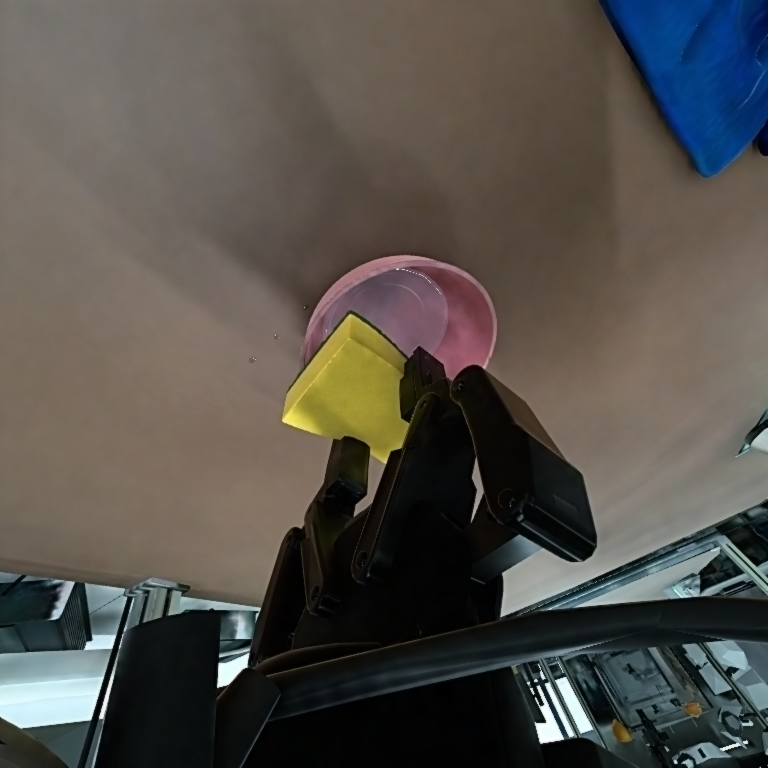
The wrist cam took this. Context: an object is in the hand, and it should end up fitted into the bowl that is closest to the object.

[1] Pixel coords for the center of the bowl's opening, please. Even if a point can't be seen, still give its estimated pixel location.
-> (403, 362)

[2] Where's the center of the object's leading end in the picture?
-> (381, 387)

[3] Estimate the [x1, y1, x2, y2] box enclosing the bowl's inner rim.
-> [305, 266, 493, 428]

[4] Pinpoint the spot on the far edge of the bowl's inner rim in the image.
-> (424, 419)

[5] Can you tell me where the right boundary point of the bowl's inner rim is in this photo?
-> (493, 324)

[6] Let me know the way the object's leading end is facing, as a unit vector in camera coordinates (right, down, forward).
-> [-0.09, -0.63, 0.77]

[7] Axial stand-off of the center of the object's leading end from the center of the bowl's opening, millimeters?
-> 11.0 mm

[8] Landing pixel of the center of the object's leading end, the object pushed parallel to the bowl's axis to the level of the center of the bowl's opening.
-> (378, 377)

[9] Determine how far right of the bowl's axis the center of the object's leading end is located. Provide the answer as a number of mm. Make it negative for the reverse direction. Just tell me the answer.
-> -19.7

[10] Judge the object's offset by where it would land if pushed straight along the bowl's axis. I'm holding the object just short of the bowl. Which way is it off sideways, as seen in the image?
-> Left.

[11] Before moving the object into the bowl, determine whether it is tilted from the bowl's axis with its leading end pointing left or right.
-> right

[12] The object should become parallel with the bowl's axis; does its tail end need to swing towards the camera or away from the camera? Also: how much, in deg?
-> away, 5°

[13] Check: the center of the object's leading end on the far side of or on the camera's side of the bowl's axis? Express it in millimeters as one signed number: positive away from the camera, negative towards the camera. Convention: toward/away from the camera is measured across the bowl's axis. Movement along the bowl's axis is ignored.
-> 3.3
